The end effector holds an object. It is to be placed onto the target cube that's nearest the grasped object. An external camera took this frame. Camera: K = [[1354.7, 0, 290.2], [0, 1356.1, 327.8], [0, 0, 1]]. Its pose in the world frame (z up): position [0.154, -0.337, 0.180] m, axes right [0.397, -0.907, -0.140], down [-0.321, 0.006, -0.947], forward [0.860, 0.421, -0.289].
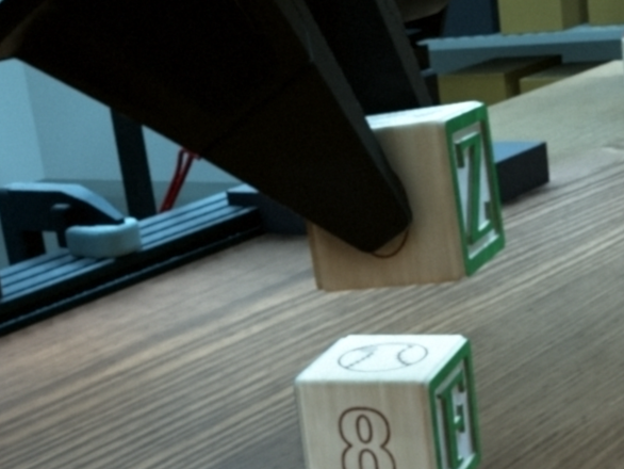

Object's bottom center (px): (414,270)
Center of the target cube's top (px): (382,355)
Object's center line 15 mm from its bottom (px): (402,194)
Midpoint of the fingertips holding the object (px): (417,223)
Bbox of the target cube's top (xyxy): [290, 332, 470, 381]
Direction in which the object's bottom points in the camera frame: [0.17, 0.96, 0.21]
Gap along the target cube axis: 22.0 mm
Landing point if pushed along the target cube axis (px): (426,376)
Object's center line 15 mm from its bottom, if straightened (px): (405,195)

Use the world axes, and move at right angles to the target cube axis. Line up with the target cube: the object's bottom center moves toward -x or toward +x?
+x

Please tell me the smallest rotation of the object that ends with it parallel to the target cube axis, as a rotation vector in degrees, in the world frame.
[3, -4, 0]

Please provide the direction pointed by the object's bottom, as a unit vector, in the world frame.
[-0.06, -0.06, -1.00]

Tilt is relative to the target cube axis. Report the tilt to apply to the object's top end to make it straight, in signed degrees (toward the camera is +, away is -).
+5°

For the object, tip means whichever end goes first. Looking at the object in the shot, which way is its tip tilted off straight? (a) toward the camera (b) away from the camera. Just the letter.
a

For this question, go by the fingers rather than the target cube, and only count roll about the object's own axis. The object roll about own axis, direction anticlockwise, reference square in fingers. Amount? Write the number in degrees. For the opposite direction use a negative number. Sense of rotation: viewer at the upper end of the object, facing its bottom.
-1

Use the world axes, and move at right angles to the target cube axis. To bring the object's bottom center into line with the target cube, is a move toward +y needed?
Yes

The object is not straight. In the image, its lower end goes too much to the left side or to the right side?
right

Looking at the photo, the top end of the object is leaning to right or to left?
left

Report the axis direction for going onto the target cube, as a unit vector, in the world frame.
[0.00, 0.00, -1.00]

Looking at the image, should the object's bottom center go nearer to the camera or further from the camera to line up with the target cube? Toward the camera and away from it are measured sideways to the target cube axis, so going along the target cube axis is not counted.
Further
